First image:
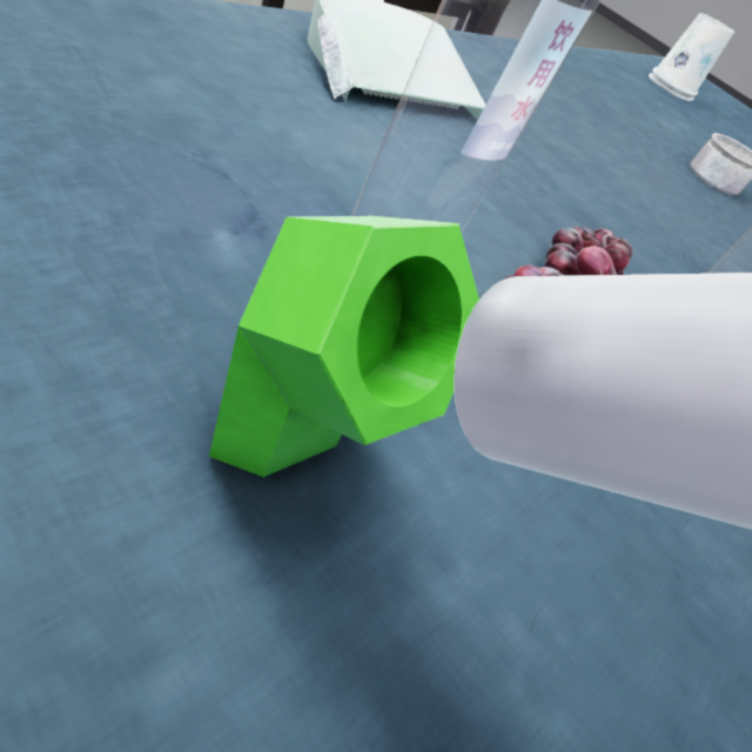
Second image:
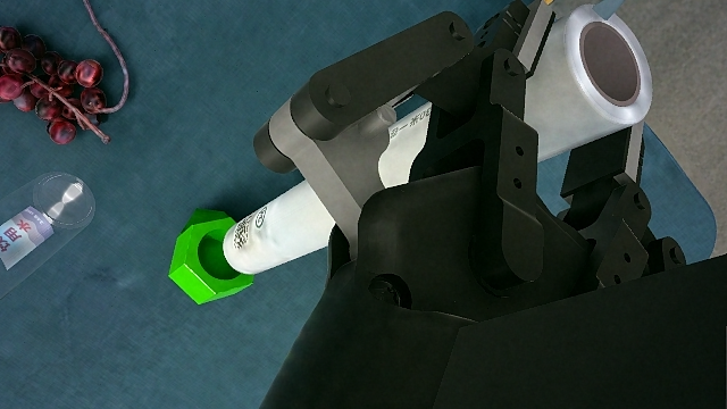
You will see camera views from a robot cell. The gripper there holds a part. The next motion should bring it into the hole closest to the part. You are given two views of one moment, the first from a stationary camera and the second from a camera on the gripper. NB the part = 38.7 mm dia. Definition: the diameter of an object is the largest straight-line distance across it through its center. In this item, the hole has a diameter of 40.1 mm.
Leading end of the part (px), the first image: (510, 369)
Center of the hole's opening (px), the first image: (413, 333)
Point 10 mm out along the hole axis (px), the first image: (443, 341)
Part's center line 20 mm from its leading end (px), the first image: (601, 380)
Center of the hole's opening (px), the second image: (223, 254)
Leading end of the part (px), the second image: (249, 247)
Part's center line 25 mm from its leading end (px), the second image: (262, 241)
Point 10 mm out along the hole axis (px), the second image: (228, 250)
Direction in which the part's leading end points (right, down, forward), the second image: [-0.51, 0.24, 0.83]
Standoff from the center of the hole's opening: 34.0 mm
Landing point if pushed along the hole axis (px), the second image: (229, 260)
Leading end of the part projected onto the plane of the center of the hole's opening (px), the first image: (395, 336)
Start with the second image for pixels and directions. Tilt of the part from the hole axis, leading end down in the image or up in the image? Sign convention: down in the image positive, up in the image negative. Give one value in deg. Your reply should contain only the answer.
-7.5
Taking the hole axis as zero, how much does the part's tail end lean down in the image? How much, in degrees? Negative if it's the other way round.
7.5
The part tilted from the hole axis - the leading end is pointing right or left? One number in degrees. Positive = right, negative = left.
3.9
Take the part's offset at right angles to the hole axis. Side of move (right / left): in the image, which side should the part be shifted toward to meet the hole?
Left
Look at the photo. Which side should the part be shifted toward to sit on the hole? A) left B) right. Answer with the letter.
A
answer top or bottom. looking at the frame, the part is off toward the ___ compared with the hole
bottom
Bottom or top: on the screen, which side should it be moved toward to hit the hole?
top
